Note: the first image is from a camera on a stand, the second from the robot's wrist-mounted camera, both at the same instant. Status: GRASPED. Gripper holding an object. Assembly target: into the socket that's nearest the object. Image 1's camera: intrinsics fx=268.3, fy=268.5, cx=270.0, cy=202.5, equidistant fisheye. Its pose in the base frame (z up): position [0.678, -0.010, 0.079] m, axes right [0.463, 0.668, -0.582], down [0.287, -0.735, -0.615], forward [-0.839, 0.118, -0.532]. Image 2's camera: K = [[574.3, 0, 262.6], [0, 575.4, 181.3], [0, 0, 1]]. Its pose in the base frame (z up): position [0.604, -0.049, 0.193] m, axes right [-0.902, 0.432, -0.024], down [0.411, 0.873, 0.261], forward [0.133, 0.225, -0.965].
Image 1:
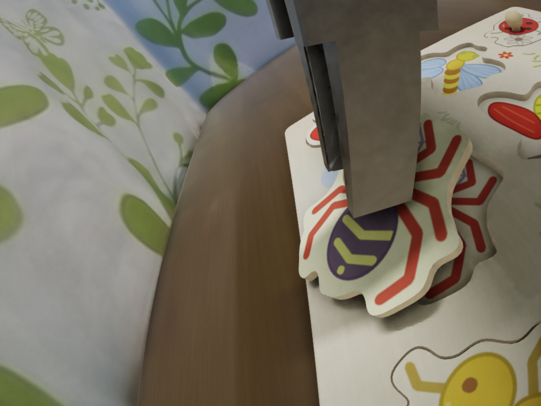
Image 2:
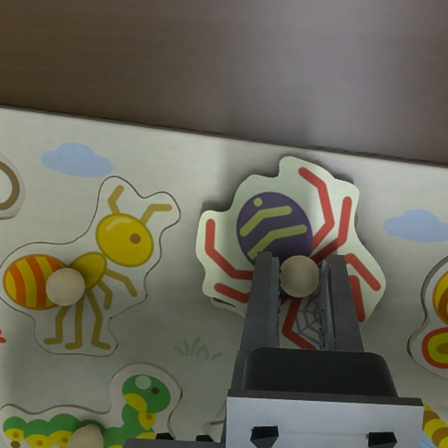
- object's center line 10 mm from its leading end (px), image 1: [359, 190]
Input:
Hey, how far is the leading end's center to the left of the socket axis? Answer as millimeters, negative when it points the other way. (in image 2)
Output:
0.1
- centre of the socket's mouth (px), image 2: [294, 276]
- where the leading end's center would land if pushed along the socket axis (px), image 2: [291, 245]
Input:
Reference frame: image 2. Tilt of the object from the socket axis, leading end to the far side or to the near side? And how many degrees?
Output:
16 deg to the far side
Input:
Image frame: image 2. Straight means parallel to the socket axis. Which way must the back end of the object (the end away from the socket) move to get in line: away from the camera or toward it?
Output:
Away from the camera
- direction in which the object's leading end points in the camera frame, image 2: [0.01, 0.01, 1.00]
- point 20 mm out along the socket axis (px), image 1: [401, 165]
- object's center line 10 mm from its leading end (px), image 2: [293, 263]
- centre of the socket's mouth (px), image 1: [417, 208]
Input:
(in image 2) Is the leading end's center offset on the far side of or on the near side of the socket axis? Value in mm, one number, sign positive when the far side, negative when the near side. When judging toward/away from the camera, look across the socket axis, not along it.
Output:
-11.7
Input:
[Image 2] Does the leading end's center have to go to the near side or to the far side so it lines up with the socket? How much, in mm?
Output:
11.7 mm to the far side
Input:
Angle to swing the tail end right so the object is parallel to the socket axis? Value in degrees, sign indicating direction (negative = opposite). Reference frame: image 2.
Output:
-2
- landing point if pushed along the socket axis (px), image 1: [390, 229]
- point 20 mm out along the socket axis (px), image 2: [296, 302]
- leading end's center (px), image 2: [292, 258]
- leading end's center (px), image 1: [379, 206]
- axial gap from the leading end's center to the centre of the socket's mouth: 12.2 mm
